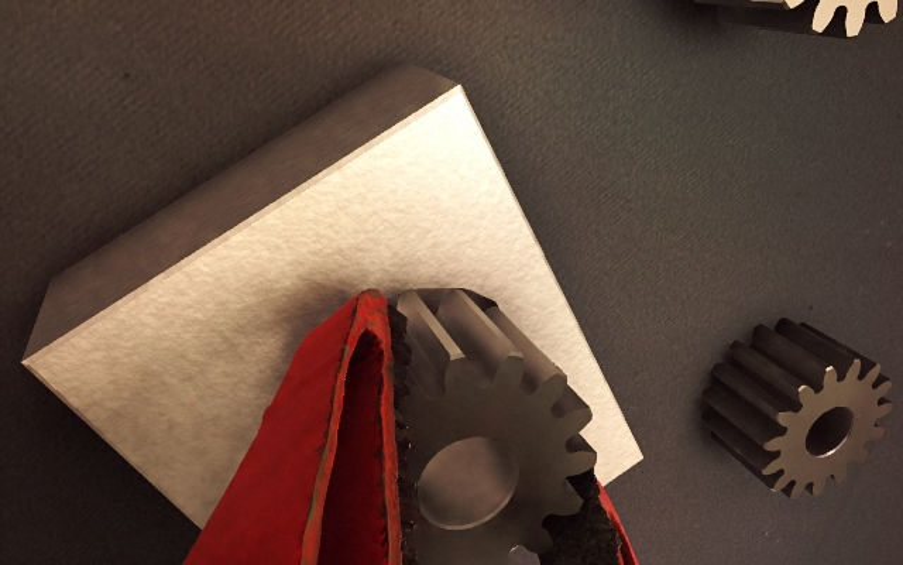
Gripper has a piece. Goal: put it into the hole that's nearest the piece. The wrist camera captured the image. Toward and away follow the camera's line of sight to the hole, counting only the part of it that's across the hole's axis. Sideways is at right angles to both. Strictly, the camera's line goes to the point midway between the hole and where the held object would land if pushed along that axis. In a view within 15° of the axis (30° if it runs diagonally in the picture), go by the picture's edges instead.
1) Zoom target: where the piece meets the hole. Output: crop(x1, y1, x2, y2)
crop(170, 85, 650, 565)
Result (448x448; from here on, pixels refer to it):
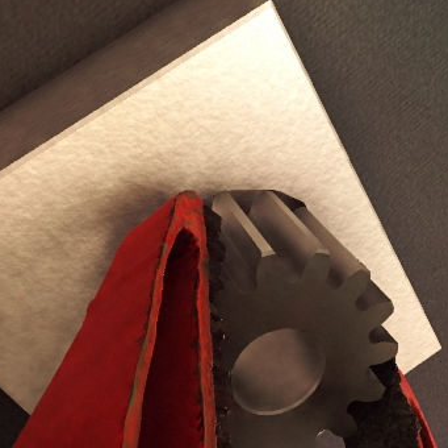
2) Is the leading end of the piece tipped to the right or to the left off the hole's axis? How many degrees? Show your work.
Leading end at (232, 293)
20 mm back along its center line: (267, 353)
If it were straight, that would be at (269, 357)
The difference has a component of 0.0 px to the right
At about 6.2 px/mm, that's 0.0 / 6.2 = 0.0 mm
Its tail end leans asin(0.0 / 20) = 0° that way
So: 0 deg
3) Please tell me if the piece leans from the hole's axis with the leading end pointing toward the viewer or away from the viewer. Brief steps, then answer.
Leading end at (232, 293)
20 mm back along its center line: (267, 353)
If it were straight, that would be at (269, 357)
The difference has a component of 4.7 px toward the viewer
At about 4.64 px/mm, that's 4.7 / 4.64 = 1.0 mm
Its tail end leans asin(1.0 / 20) = 3° that way, so its leading end points away from the viewer
So: Away
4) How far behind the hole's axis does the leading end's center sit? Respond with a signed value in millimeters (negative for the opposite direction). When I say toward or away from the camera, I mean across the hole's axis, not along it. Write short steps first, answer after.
Leading end at (232, 293), hole at (237, 295)
Gap along the axis ≈ 2.5 mm
Pushed straight in, it lands at (228, 286)
Its miss has a component of 12.6 px toward the viewer
Scale that way ≈ 4.19 px/mm
Offset = 12.6 / 4.19 = 3.0 mm
So: -3.0
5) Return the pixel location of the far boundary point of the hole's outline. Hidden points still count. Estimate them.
(280, 370)
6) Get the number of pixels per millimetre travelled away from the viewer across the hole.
4.1
